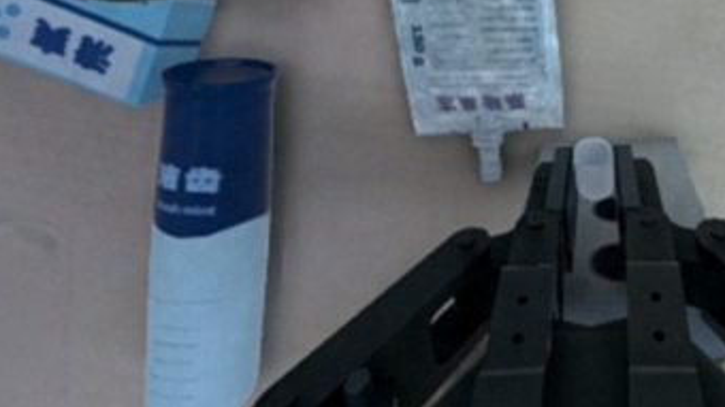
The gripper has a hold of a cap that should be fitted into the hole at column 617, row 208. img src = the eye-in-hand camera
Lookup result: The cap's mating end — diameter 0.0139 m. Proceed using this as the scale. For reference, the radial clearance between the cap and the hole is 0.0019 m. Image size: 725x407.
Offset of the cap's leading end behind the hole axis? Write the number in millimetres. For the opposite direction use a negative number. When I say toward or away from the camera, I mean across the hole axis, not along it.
-8.9
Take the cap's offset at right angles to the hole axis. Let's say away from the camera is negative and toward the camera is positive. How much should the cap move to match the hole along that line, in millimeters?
-8.9 mm
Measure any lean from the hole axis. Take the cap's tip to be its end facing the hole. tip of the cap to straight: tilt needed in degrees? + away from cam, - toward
-23.6°
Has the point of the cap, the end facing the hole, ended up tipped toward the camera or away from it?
Away from it
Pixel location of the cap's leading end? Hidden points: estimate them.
(595, 186)
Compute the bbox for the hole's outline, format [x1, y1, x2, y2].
[594, 196, 640, 221]
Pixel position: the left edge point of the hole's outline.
(594, 209)
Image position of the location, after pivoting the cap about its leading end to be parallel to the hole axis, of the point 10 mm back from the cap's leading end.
(593, 160)
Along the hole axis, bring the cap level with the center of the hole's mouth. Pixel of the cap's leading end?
(598, 222)
